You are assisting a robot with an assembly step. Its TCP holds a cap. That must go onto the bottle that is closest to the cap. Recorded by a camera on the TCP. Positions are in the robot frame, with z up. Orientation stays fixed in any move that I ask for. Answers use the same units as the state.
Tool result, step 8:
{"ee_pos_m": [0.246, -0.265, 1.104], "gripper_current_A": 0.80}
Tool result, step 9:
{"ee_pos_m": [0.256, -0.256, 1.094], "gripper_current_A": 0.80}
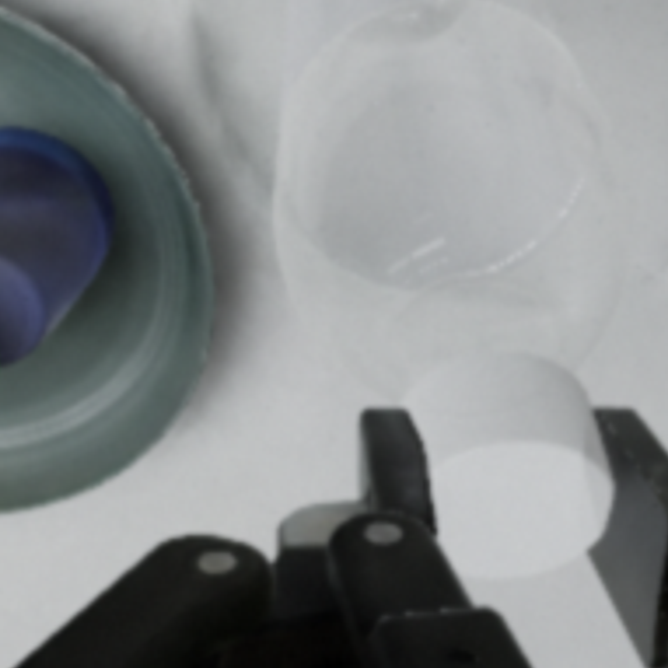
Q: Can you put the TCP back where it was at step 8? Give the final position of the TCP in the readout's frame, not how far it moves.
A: [0.246, -0.265, 1.104]

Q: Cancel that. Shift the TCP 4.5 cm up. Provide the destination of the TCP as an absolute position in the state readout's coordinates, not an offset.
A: [0.256, -0.256, 1.139]
